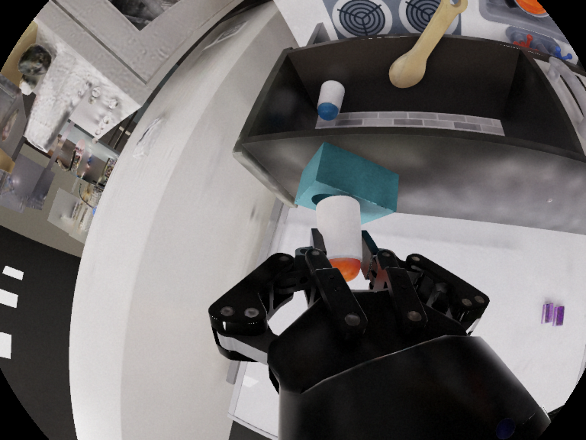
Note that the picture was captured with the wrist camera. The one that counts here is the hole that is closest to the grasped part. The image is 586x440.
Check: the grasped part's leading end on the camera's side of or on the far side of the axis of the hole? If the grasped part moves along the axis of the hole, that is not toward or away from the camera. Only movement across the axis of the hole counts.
camera's side
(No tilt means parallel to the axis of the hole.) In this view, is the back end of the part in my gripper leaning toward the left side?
No
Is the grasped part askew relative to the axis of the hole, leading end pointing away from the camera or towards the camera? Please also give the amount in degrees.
away, 9°
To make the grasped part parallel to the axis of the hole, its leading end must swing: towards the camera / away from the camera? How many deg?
towards, 9°
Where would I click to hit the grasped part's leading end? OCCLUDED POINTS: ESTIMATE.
(337, 206)
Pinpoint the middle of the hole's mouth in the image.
(333, 203)
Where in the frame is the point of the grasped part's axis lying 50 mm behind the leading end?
(341, 269)
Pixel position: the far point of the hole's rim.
(331, 211)
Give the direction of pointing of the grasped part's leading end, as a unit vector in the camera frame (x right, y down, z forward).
[0.03, -0.90, 0.44]
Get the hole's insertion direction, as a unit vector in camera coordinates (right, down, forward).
[0.24, -0.93, 0.26]
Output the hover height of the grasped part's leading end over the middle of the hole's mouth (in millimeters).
5.9 mm
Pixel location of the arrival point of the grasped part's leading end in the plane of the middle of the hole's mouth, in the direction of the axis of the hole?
(339, 199)
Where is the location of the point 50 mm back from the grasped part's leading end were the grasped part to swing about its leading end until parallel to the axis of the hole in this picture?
(324, 269)
